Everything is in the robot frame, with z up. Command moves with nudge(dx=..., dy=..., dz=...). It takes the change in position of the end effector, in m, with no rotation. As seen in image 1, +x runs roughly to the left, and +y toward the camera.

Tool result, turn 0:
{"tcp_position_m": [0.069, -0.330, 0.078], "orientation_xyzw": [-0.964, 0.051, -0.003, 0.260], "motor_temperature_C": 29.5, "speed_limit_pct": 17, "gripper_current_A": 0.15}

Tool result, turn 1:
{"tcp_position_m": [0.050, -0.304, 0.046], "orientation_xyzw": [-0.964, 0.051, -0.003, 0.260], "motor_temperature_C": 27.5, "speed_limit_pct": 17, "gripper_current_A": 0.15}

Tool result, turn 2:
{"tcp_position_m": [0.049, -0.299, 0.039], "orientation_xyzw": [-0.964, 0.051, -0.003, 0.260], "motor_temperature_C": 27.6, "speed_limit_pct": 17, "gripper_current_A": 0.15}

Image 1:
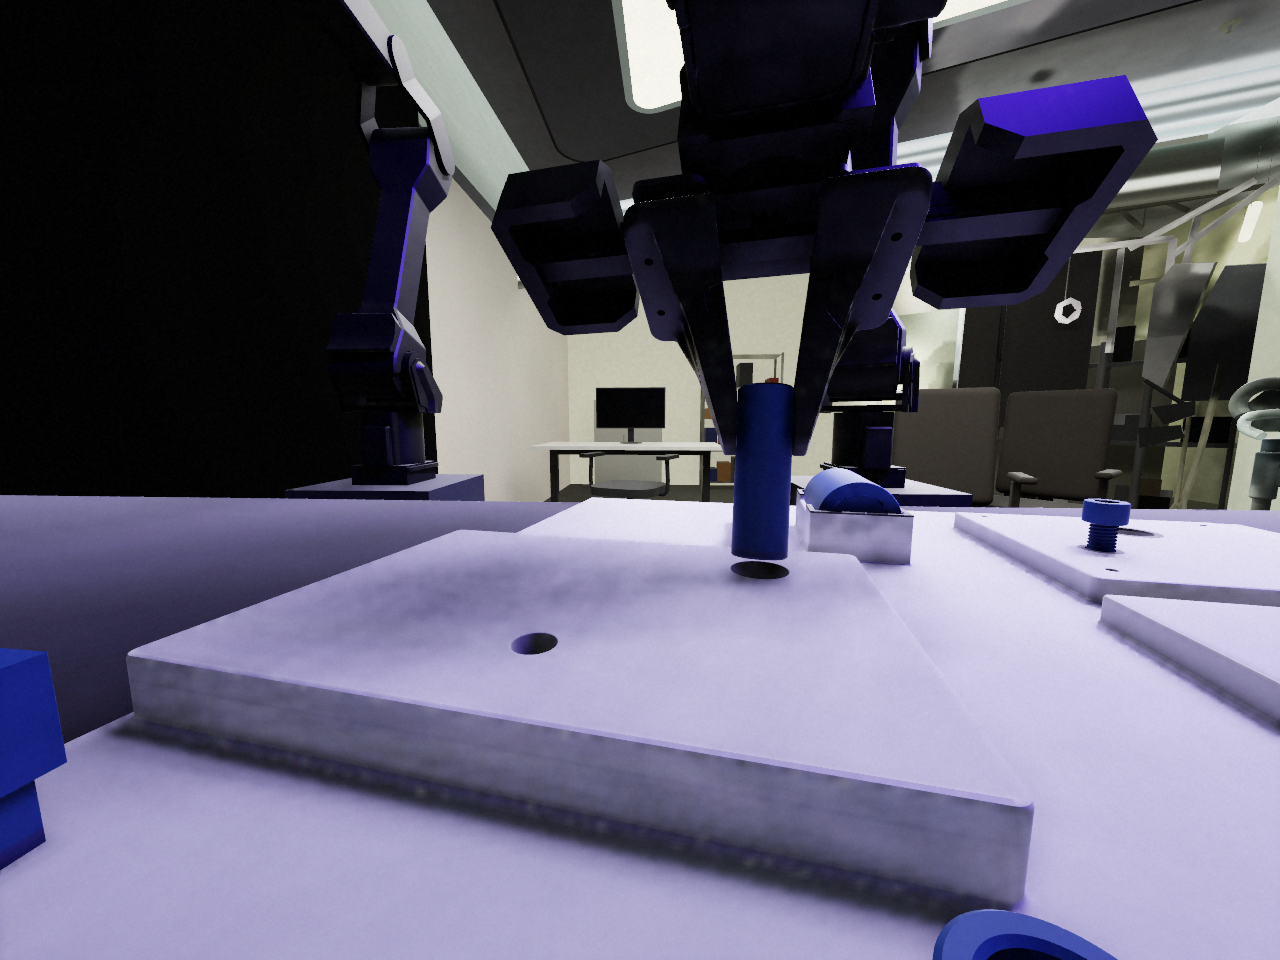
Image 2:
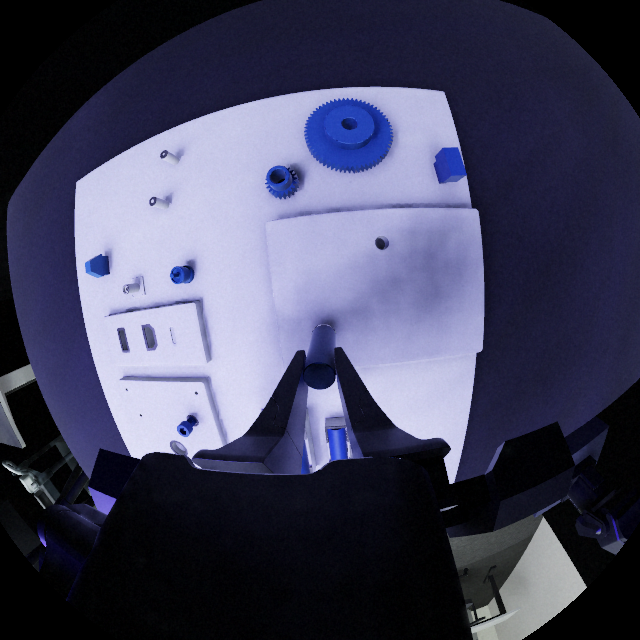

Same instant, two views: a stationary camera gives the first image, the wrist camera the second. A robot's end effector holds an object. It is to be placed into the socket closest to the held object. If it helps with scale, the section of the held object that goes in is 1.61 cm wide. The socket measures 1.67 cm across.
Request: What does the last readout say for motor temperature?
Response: 27.6 C
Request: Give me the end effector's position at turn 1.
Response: [0.050, -0.304, 0.046]
